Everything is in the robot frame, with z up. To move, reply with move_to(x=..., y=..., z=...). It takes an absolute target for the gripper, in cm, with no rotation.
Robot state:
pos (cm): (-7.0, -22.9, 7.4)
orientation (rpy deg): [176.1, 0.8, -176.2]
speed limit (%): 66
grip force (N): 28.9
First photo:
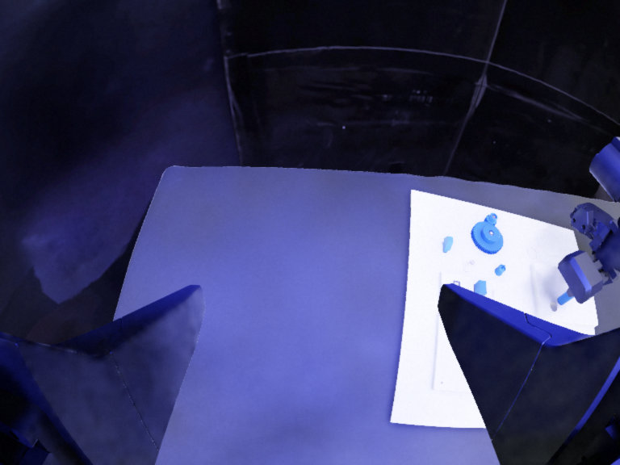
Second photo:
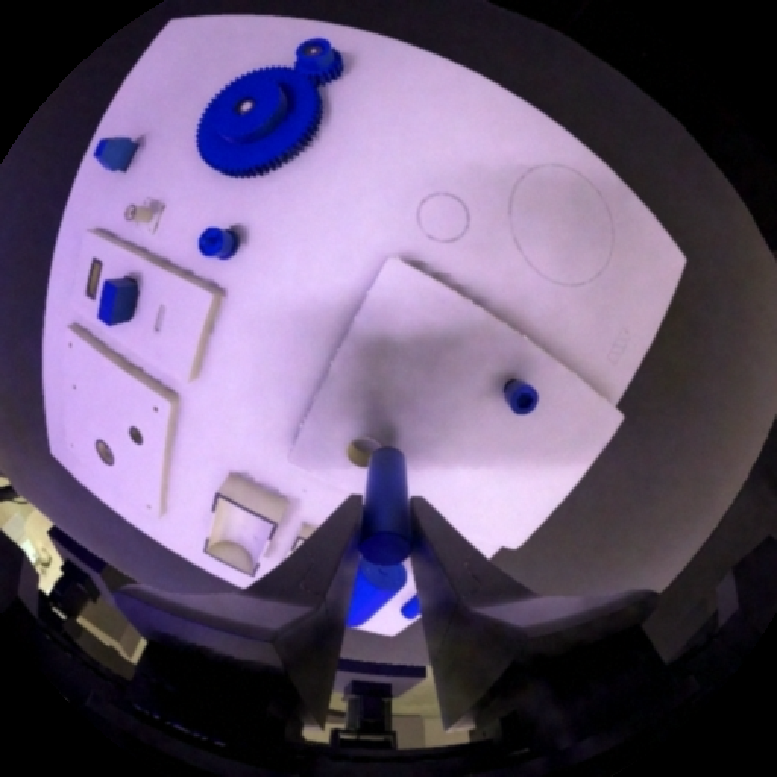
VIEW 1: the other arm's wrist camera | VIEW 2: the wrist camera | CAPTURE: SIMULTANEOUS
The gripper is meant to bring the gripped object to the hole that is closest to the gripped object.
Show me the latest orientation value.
[176.1, 0.8, -176.2]
